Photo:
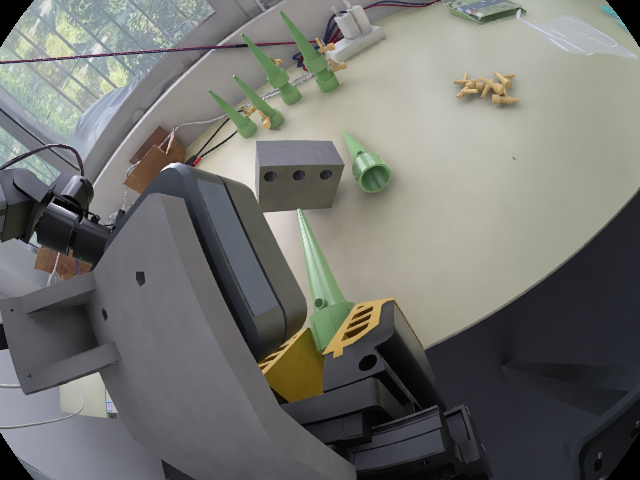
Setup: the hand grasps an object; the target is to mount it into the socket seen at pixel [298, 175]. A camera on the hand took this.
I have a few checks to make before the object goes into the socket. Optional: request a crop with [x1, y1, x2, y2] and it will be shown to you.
[240, 150, 340, 250]
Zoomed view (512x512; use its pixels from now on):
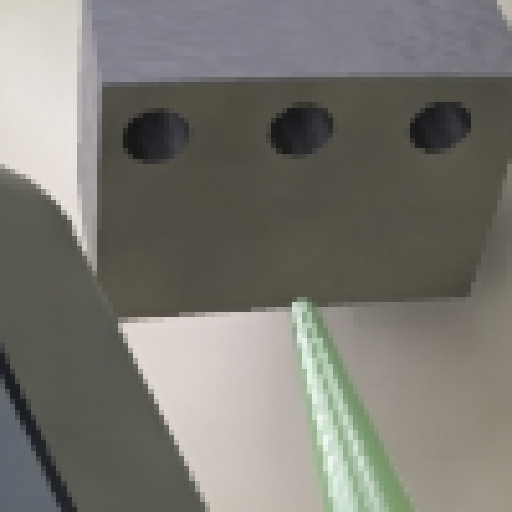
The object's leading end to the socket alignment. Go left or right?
Right
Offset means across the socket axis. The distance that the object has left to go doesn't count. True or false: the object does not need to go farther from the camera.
True
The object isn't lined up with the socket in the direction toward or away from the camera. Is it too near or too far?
Too far
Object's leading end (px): (300, 303)
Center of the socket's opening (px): (301, 130)
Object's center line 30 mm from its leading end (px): (351, 464)
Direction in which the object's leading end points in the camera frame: [-0.28, -0.79, 0.55]
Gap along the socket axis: 25.7 mm
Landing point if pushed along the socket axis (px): (268, 189)
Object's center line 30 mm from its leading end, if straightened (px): (346, 464)
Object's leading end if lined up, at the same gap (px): (337, 243)
